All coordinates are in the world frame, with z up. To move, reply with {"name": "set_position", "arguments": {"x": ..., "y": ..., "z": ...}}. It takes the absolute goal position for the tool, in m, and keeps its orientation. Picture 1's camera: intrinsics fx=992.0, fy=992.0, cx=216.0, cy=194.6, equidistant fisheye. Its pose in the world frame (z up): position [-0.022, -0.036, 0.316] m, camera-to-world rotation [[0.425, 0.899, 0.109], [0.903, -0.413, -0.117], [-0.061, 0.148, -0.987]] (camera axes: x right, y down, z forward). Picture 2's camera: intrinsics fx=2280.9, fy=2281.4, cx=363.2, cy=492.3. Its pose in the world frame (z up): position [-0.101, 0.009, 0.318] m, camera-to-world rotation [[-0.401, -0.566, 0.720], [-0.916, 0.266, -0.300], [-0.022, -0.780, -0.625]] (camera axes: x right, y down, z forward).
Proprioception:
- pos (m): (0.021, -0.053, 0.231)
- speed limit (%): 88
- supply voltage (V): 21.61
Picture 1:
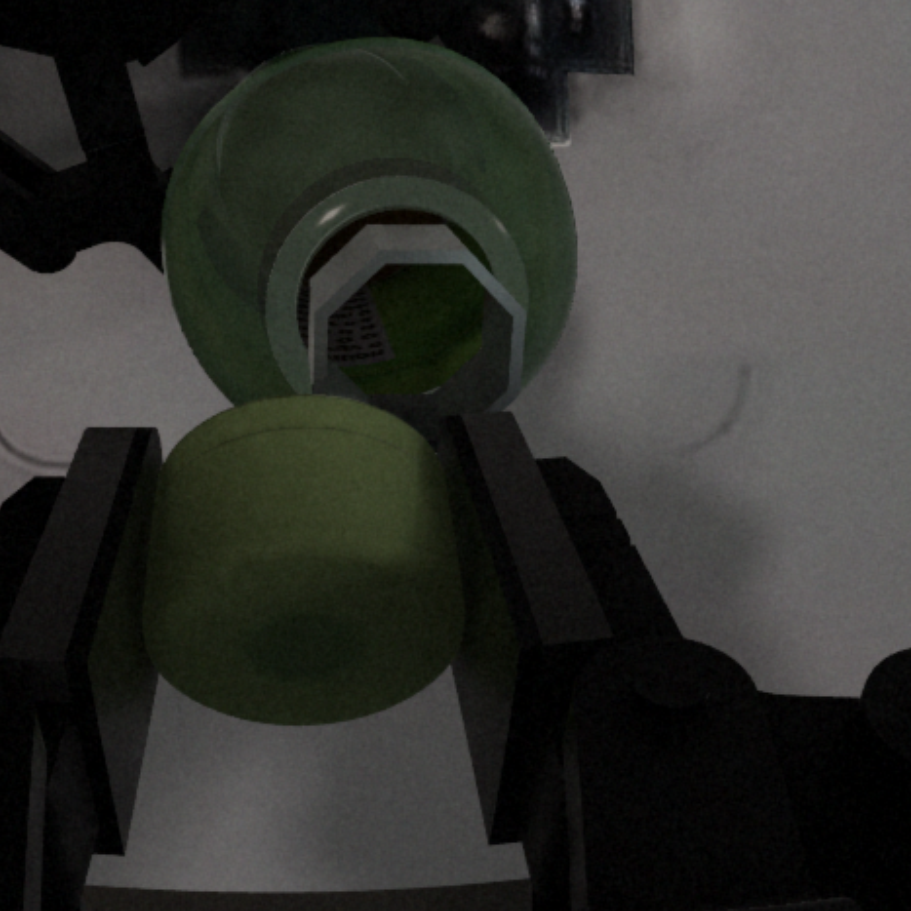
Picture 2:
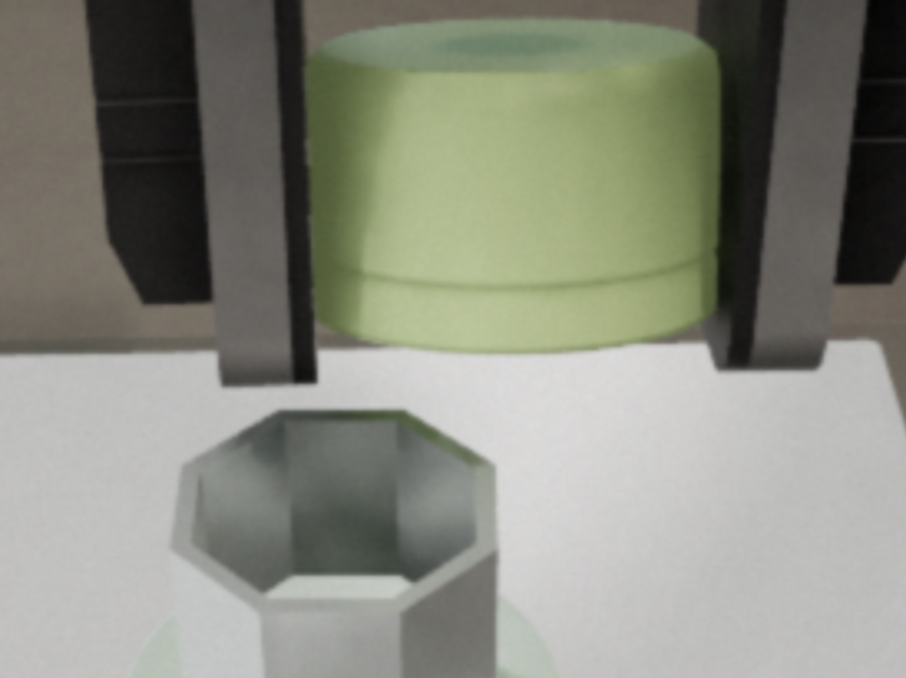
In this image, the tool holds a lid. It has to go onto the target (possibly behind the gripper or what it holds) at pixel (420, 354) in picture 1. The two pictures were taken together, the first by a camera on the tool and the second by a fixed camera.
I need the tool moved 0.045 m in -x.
{"name": "set_position", "arguments": {"x": -0.024, "y": -0.053, "z": 0.231}}
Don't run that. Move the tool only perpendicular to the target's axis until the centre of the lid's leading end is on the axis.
{"name": "set_position", "arguments": {"x": 0.014, "y": -0.036, "z": 0.231}}
